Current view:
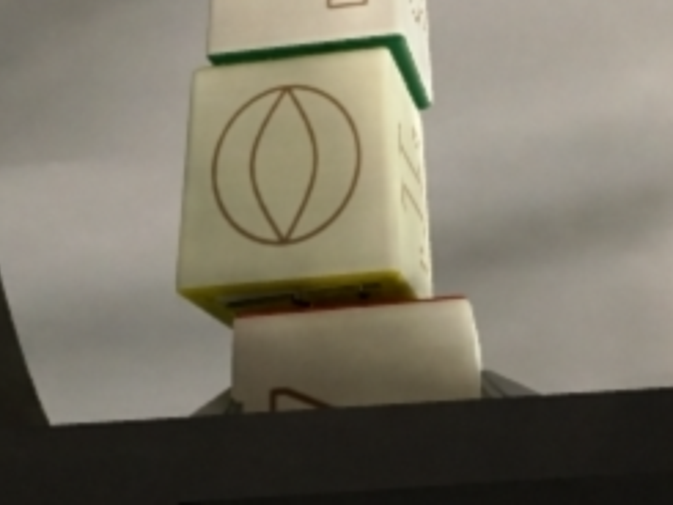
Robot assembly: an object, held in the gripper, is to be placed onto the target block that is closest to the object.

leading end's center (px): (363, 326)
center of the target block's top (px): (311, 309)
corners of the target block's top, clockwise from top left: (170, 294), (399, 274), (436, 322), (238, 339)
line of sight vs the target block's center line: 78.6°
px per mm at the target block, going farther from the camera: 1.6
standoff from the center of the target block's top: 2 mm
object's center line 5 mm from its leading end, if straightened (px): (365, 368)
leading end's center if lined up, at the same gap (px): (311, 328)

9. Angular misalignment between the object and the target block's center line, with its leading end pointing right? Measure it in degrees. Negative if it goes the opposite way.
-1.2

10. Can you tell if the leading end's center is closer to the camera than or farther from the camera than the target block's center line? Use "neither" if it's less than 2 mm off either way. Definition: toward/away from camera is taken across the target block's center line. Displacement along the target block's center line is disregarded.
neither

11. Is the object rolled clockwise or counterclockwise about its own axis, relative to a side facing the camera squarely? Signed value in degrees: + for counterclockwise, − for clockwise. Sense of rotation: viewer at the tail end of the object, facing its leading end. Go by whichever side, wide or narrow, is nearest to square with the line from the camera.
6.5

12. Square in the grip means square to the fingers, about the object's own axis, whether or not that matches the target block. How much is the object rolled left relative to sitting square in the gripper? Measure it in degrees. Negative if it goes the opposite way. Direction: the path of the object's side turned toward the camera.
7.8

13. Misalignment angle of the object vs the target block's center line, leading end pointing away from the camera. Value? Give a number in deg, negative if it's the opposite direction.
-0.3

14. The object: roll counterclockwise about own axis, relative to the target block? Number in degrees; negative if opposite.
-4.6
